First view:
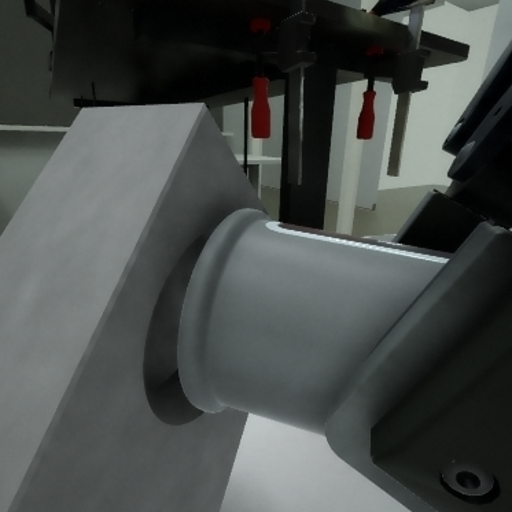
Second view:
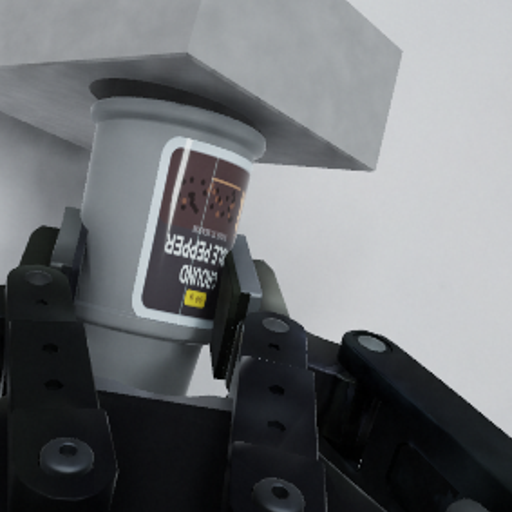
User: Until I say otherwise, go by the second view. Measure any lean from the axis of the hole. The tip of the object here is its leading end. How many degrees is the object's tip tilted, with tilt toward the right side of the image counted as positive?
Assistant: -3°

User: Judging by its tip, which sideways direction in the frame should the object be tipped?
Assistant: Right

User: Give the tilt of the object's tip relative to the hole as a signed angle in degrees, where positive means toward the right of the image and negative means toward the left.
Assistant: -3°

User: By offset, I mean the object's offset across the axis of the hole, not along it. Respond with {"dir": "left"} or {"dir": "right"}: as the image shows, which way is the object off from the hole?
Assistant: {"dir": "right"}

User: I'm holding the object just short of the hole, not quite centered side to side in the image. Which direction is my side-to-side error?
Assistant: Rightward.

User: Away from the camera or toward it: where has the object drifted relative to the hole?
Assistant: Toward it

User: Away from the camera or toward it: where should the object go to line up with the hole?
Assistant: Away from it
